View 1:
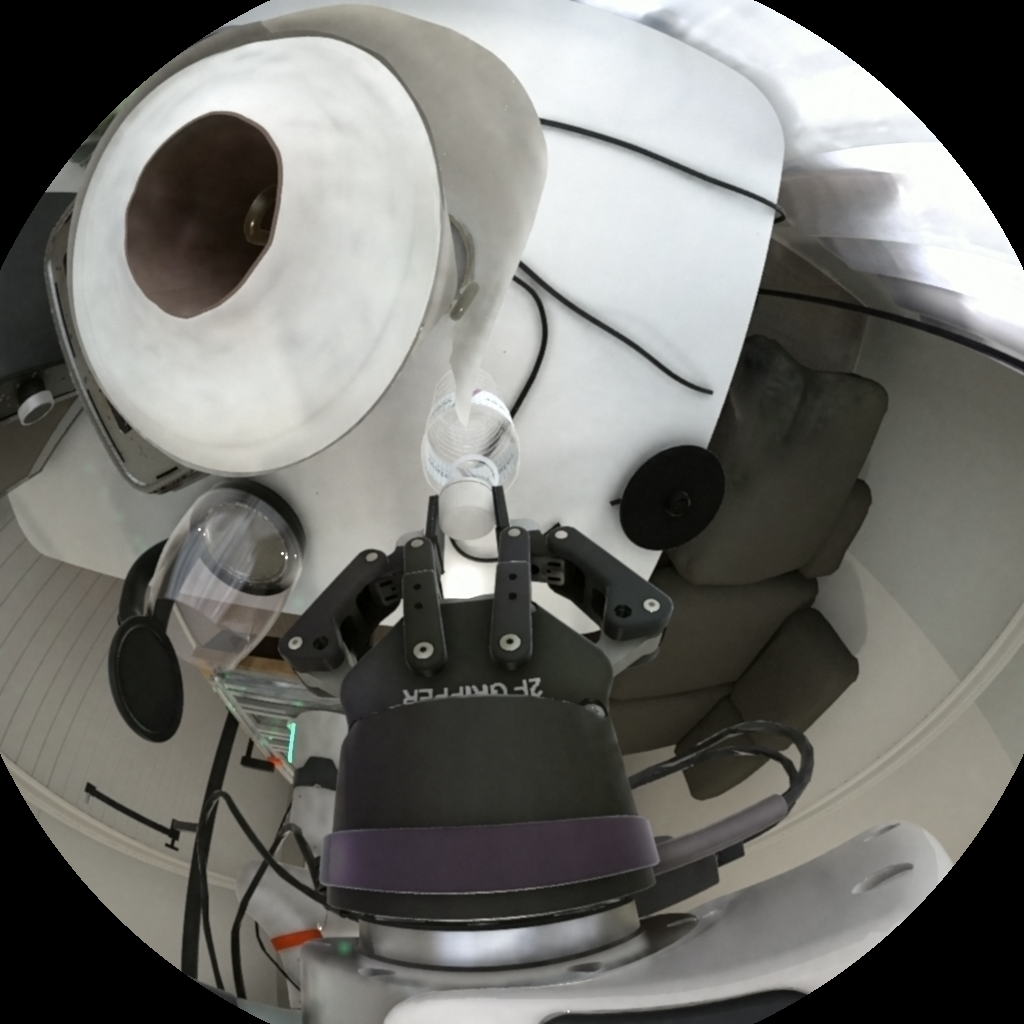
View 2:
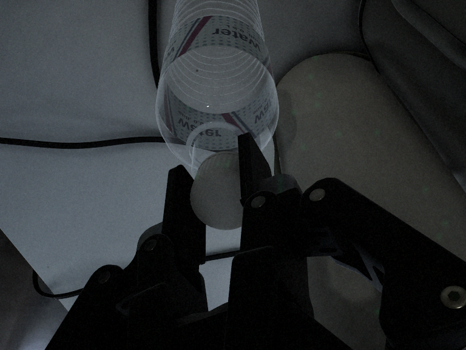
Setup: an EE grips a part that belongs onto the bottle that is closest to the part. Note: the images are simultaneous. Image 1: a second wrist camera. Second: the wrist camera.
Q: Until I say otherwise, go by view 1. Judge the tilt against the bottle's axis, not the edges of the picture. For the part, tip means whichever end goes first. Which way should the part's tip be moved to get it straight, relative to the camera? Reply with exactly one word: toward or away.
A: away

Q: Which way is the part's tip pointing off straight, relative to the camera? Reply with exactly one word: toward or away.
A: toward

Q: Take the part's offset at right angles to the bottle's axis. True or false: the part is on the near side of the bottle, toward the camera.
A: True

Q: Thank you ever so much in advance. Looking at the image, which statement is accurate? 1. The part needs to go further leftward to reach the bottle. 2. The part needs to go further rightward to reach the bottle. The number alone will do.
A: 2
